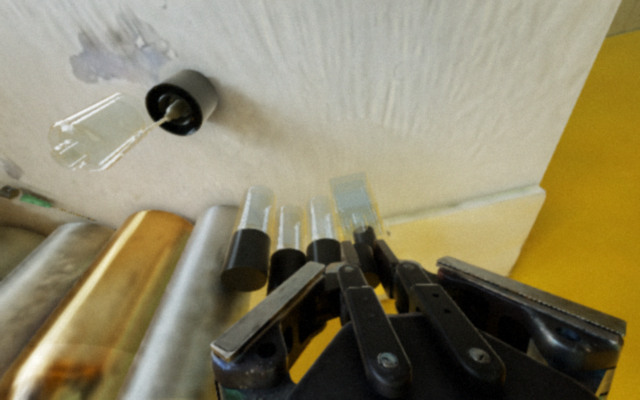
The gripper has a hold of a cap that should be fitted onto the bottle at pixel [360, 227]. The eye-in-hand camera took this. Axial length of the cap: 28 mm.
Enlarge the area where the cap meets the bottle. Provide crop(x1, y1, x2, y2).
crop(310, 220, 410, 320)
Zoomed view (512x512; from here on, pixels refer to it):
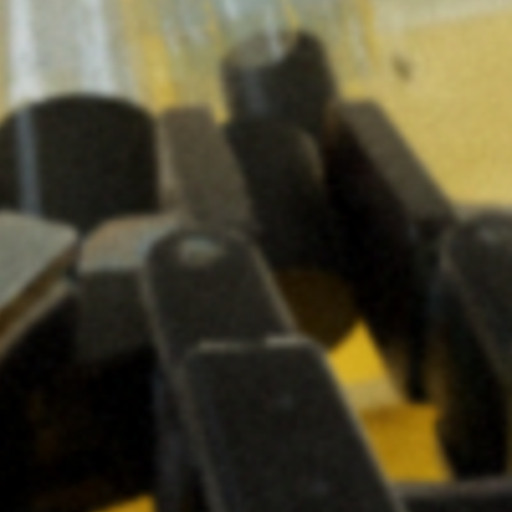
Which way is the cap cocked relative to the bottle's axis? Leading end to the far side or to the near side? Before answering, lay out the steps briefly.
Leading end at (249, 165)
20 mm back along its center line: (276, 273)
If it were straight, that would be at (278, 285)
The difference has a component of 10.9 px to the near side
At about 4.24 px/mm, that's 10.9 / 4.24 = 2.6 mm
Its back end leans asin(2.6 / 20) = 7° that way, so its leading end points to the far side
Final answer: far side
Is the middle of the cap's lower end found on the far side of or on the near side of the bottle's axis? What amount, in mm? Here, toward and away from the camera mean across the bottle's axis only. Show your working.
Leading end at (249, 165), bottle at (256, 39)
Gap along the axis ≈ 18.0 mm
Pushed straight on, it lands at (227, 72)
Its miss has a component of 25.2 px to the far side
Scale that way ≈ 4.36 px/mm
Offset = 25.2 / 4.36 = 5.8 mm
Final answer: far side, 5.8 mm
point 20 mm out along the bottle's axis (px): (285, 142)
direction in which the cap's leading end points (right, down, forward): [-0.04, -0.53, 0.85]
